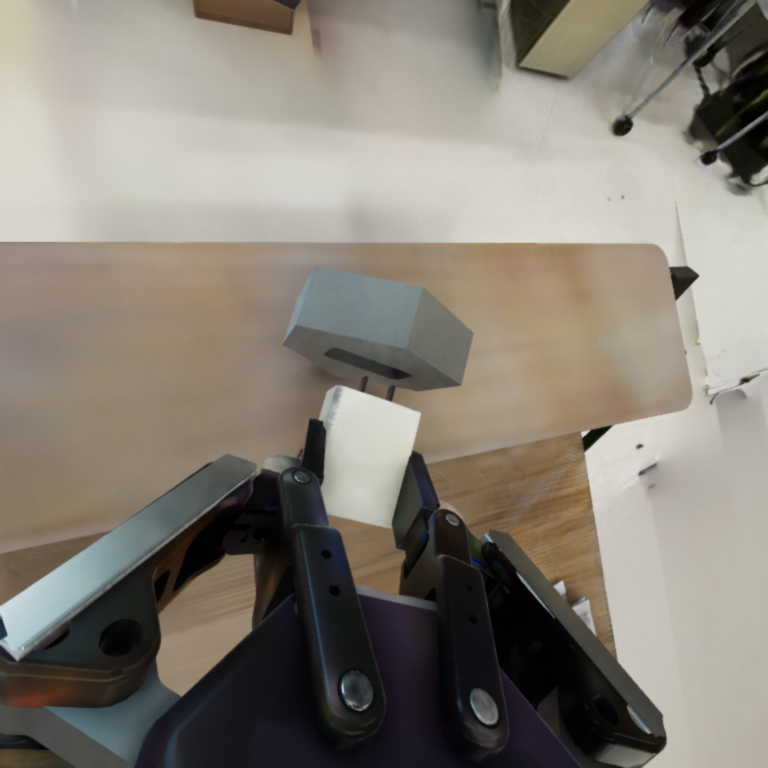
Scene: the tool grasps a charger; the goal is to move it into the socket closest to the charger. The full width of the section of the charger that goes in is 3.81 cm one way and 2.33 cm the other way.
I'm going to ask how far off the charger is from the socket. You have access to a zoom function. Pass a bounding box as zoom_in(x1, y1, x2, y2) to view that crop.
zoom_in(240, 270, 540, 570)
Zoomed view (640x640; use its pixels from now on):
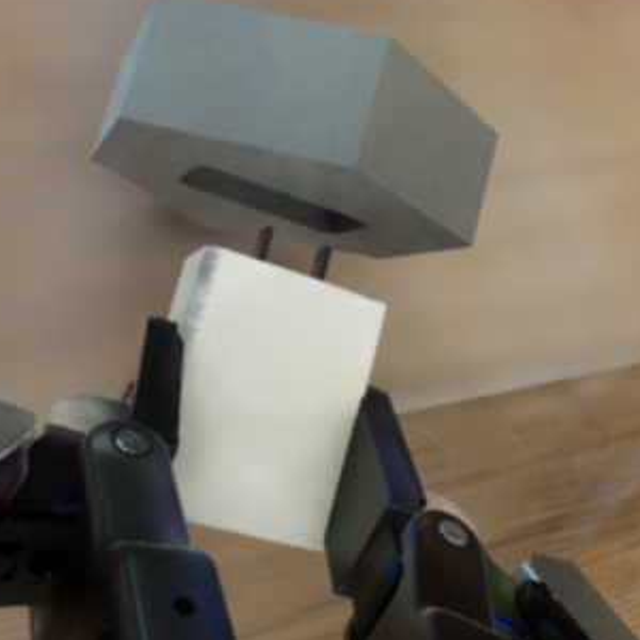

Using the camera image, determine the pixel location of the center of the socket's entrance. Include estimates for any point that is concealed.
[272, 202]

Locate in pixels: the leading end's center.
[296, 238]

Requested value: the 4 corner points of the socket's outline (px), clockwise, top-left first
[174, 181], [200, 163], [374, 225], [330, 235]

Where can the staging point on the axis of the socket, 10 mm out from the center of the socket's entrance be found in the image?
[259, 246]

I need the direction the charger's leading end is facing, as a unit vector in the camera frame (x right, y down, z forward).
[0.25, -0.94, 0.23]

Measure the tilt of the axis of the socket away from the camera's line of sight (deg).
78

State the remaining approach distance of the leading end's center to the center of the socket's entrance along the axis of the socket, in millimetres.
7.8 mm

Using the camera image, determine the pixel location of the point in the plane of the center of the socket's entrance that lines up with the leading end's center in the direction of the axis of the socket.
[306, 201]

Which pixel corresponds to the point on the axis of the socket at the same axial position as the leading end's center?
[262, 237]

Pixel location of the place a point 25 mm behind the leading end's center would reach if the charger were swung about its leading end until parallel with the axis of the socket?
[263, 358]

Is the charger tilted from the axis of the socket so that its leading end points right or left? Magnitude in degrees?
0°

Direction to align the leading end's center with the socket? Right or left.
left

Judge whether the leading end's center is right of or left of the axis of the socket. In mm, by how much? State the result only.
6.9 mm right

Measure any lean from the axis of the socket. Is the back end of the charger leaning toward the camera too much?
Yes

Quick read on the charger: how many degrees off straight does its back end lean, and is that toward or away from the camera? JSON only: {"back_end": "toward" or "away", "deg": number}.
{"back_end": "toward", "deg": 3}

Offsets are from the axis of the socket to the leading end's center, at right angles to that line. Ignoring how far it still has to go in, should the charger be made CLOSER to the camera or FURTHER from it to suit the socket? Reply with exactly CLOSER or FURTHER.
FURTHER

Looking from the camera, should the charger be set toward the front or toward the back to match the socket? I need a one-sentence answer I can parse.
It should be set toward the back.
